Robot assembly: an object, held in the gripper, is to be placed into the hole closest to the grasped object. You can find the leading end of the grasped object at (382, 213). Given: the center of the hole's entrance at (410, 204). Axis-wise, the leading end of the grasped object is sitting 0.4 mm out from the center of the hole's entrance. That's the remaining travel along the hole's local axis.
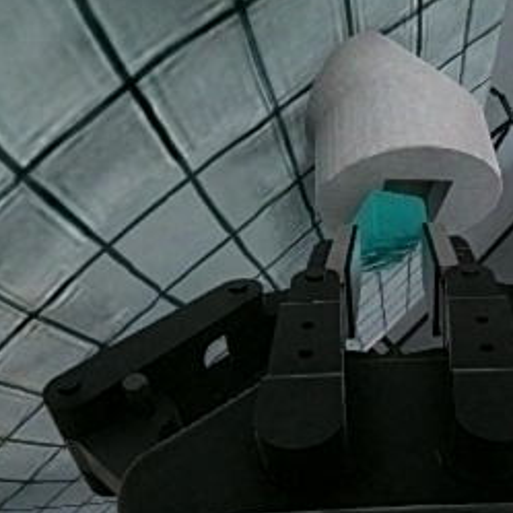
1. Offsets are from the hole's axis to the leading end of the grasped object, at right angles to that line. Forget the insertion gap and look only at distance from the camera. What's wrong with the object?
Too far from the camera.
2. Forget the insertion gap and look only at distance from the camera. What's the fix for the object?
Move it toward the camera.
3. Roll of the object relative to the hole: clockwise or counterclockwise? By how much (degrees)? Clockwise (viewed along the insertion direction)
clockwise, 13°
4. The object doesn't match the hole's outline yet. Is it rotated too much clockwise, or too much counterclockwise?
It's rotated too much clockwise.
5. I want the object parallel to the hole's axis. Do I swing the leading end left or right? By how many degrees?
left, 1°
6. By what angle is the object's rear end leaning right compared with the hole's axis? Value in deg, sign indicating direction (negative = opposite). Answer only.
-1
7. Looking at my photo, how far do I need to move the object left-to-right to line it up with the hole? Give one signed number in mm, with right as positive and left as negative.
+10.3 mm
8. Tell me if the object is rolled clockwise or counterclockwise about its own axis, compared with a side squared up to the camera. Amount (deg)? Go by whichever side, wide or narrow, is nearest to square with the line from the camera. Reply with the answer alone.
clockwise, 24°
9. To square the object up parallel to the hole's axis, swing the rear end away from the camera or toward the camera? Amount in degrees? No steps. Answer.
away, 1°
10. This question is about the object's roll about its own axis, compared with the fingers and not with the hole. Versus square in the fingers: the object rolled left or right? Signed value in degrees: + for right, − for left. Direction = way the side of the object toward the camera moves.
23
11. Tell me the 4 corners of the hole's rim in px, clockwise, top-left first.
(385, 178), (454, 180), (431, 226), (371, 226)
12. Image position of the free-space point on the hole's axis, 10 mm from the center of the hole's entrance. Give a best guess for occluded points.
(413, 229)
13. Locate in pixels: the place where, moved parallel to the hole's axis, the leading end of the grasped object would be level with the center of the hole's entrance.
(382, 212)
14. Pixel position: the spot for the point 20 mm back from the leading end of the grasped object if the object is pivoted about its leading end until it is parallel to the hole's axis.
(387, 263)
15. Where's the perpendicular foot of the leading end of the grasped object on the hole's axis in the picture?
(410, 205)
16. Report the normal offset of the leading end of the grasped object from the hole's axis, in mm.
10.8 mm
